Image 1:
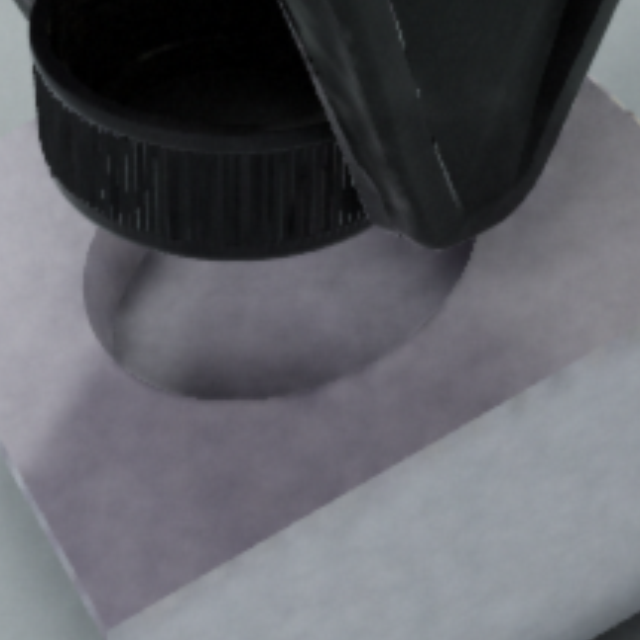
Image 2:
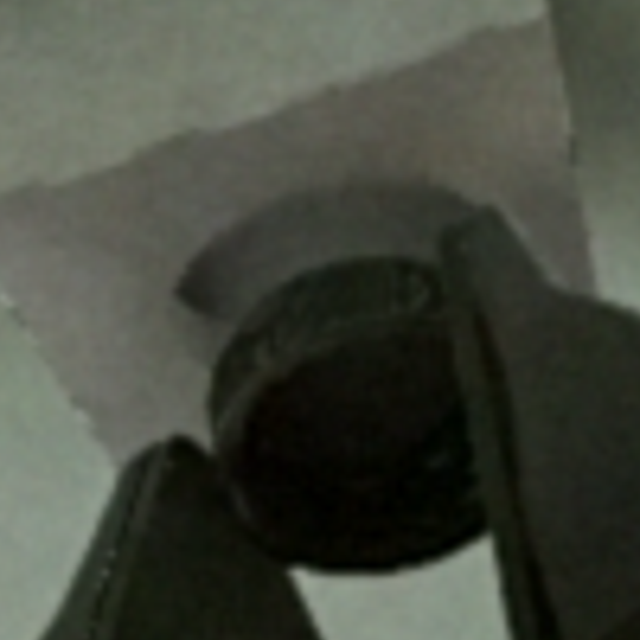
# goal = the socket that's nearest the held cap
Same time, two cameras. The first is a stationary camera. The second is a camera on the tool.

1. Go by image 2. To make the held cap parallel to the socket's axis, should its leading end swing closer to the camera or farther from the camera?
Closer

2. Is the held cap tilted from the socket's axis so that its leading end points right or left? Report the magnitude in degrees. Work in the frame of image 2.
Right, 1 deg

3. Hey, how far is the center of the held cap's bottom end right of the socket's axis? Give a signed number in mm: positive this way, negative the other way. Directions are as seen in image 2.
0.1
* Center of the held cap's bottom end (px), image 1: (234, 153)
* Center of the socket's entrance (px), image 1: (274, 240)
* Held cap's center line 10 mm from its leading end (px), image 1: (234, 43)
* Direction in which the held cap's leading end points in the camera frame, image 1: [0.08, 0.79, 0.60]
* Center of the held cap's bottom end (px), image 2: (361, 373)
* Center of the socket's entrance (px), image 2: (333, 287)
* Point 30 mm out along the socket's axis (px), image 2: (416, 548)
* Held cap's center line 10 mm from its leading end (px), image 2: (381, 440)
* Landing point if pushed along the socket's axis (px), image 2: (334, 288)
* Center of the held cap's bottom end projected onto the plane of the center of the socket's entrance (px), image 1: (273, 242)

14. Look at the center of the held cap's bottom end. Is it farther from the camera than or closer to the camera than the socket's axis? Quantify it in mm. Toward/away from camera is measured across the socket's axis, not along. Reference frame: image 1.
Closer, 0.1 mm
